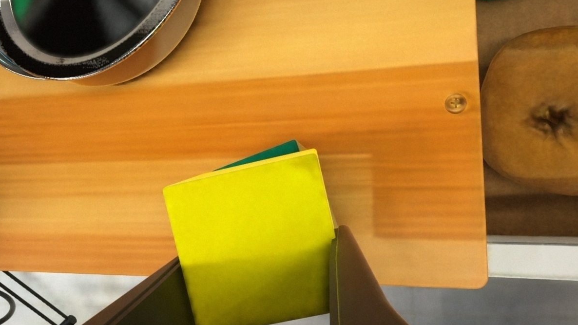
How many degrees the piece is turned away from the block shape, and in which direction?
6.7° clockwise
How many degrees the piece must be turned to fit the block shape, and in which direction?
6.7° counterclockwise
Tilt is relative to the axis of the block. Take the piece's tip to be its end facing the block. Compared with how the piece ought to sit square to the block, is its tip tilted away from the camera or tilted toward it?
Away from the camera
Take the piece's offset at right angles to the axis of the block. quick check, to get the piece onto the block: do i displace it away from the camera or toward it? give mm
away from the camera, 8.6 mm
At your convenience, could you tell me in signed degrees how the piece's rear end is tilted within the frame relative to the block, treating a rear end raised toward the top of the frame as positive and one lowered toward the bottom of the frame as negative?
-10.1°
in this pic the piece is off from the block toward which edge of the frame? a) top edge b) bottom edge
b
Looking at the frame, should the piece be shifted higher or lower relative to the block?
Higher
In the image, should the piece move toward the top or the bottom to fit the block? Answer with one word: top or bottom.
top
